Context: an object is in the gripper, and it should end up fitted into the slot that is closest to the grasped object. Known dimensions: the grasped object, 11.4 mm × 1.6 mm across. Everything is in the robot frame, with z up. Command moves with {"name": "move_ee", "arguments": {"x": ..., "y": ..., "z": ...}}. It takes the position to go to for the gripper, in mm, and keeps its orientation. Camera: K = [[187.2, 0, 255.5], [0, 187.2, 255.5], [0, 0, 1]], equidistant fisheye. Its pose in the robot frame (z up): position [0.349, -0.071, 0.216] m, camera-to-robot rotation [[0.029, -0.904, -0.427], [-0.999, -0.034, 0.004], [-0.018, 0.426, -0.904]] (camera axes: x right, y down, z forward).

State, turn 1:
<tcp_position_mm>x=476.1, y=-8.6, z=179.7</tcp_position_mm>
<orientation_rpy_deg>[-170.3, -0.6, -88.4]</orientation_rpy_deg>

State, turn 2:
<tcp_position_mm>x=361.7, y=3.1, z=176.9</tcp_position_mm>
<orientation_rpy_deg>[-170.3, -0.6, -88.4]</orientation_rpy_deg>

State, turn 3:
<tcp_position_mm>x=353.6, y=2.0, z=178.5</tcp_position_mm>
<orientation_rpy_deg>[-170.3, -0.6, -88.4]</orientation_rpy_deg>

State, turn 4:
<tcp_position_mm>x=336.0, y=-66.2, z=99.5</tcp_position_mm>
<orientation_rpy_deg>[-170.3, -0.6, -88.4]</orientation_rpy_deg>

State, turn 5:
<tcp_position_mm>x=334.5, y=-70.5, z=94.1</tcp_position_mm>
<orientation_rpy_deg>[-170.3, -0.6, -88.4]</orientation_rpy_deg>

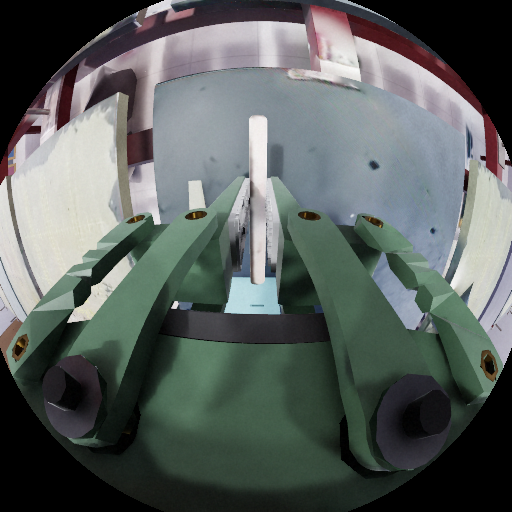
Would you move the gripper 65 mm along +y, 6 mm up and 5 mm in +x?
{"name": "move_ee", "arguments": {"x": 339.5, "y": -5.5, "z": 100.1}}
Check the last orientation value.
[-170.3, -0.6, -88.4]
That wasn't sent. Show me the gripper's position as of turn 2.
x=361.7, y=3.1, z=176.9
